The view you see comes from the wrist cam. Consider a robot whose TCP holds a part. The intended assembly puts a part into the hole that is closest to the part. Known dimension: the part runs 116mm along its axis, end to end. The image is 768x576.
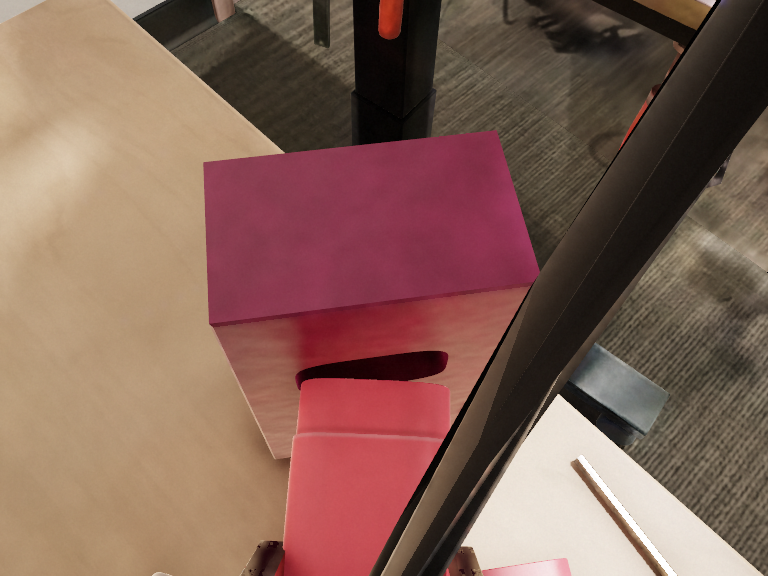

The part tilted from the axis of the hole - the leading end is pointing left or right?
right

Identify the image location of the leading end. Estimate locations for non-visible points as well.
(375, 391)

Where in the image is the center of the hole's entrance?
(372, 372)

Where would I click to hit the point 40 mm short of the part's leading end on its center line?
(367, 546)

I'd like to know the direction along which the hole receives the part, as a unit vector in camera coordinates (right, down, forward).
[-0.15, -0.87, 0.47]

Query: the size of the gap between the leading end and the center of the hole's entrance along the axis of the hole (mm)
5.8 mm

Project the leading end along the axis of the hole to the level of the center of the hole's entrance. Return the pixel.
(372, 372)

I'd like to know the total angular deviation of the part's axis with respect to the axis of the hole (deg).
11°
